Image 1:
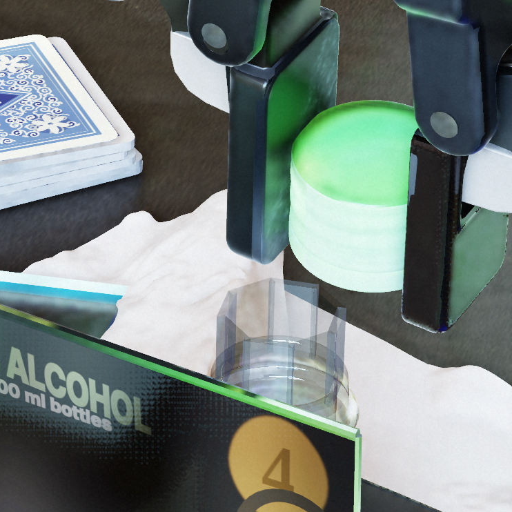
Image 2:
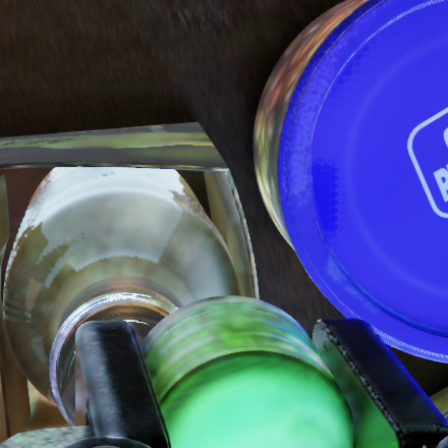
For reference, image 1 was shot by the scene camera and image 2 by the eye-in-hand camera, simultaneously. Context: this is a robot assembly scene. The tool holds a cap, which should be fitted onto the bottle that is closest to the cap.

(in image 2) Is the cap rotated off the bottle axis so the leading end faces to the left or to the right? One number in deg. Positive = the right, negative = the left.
-2.2
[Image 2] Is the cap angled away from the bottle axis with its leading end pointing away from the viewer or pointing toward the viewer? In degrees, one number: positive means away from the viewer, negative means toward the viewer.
-10.2
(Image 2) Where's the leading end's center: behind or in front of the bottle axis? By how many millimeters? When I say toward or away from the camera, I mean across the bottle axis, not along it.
in front, 4.2 mm
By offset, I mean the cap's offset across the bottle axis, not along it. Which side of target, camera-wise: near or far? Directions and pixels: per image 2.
Near.
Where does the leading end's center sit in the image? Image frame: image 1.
[371, 237]
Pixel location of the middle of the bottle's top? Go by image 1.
[281, 312]
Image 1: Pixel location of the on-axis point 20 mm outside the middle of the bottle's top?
[285, 203]
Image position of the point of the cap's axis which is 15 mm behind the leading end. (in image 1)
[374, 164]
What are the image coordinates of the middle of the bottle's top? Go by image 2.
[132, 405]
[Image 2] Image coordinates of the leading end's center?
[224, 385]
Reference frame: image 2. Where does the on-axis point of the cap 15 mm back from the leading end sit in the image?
[246, 439]
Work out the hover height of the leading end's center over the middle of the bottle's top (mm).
14.1 mm
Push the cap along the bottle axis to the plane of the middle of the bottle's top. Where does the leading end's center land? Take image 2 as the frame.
[213, 357]
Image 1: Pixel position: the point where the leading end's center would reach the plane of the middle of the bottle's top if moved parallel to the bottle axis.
[368, 313]
